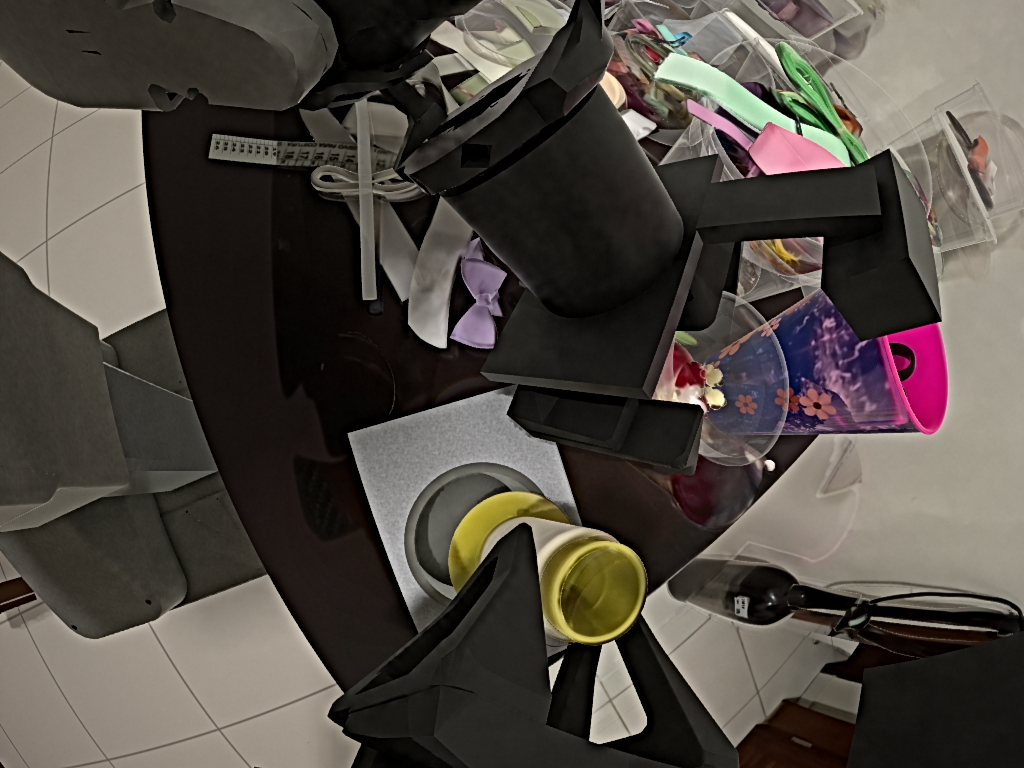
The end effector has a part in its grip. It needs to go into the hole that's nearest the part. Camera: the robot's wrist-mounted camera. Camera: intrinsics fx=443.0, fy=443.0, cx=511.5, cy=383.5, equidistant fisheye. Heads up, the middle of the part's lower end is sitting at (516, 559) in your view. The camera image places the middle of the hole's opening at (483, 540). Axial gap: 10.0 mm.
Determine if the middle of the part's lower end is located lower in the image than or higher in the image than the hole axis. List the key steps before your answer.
Leading end at (516, 559), hole at (483, 540)
Gap along the axis ≈ 10.0 mm
Pushed straight in, it lands at (509, 554)
Its miss has a component of 15.7 px down in the image
Scale that way ≈ 2.26 px/mm
Offset = 15.7 / 2.26 = 6.9 mm
Final answer: lower
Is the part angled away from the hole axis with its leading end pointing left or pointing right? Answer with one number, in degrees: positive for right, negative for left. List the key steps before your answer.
Leading end at (516, 559)
50 mm back along its center line: (571, 580)
If it were straight, that would be at (567, 589)
The difference has a component of 4.0 px right
At about 2.97 px/mm, that's 4.0 / 2.97 = 1.3 mm
Its back end leans asin(1.3 / 50) = 1° that way, so its leading end points left
Final answer: -1
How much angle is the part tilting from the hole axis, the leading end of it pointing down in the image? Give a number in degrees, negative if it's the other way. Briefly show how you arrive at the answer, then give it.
Leading end at (516, 559)
50 mm back along its center line: (571, 580)
If it were straight, that would be at (567, 589)
The difference has a component of 7.9 px up in the image
At about 3.04 px/mm, that's 7.9 / 3.04 = 2.6 mm
Its back end leans asin(2.6 / 50) = 3° that way, so its leading end points down in the image
Final answer: 3
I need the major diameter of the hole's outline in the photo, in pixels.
135
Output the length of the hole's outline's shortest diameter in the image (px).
130
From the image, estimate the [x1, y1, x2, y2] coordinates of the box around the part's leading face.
[448, 491, 577, 624]
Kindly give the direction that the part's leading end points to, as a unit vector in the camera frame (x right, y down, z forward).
[-0.33, 0.23, 0.92]
